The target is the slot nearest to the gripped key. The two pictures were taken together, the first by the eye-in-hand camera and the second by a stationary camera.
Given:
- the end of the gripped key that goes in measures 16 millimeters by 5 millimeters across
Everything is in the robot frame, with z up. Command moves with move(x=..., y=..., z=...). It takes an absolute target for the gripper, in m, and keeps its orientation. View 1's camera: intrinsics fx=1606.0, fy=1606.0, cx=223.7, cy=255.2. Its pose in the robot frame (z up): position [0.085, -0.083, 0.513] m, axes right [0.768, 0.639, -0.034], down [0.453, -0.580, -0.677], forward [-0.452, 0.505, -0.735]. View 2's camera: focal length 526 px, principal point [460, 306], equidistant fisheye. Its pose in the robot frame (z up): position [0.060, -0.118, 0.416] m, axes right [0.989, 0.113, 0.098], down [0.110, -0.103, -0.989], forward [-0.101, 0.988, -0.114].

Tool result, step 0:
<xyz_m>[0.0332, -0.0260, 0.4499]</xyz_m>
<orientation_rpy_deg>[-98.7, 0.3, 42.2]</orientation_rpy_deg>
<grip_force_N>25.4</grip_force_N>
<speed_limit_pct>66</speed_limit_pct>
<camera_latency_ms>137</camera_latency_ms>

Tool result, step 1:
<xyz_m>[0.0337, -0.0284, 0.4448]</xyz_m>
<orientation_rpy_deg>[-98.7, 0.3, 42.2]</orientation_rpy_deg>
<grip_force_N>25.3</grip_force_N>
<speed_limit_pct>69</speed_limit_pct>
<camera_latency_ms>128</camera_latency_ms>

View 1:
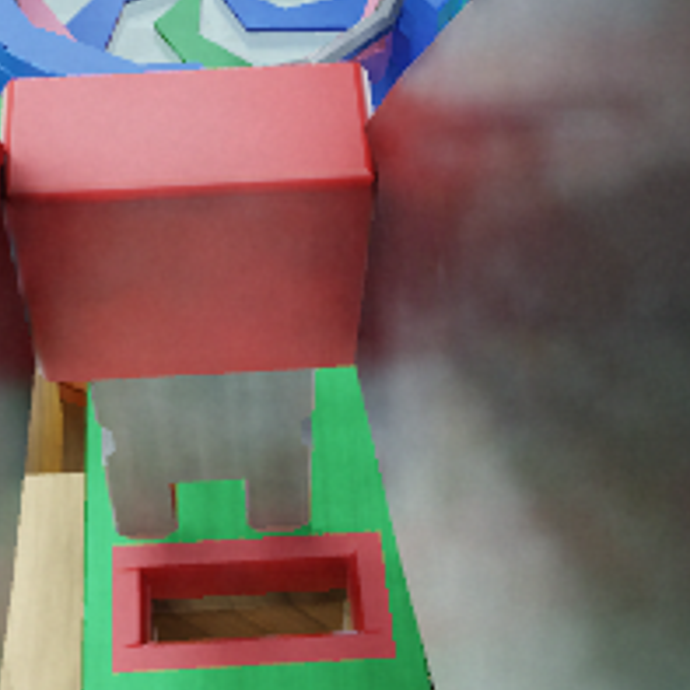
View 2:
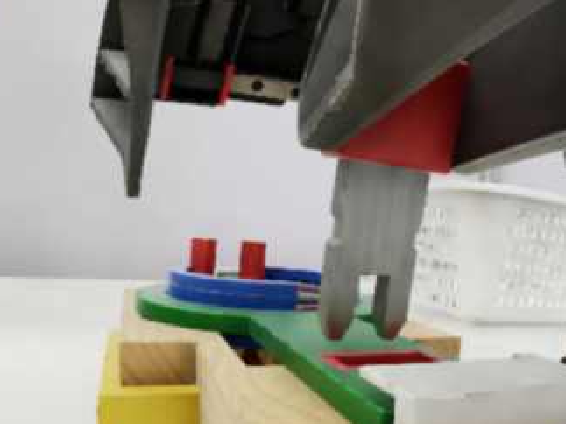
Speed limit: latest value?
69%
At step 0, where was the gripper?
[0.0332, -0.0260, 0.4499]
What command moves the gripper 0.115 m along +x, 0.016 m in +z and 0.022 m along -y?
move(x=0.1487, y=-0.0504, z=0.4608)
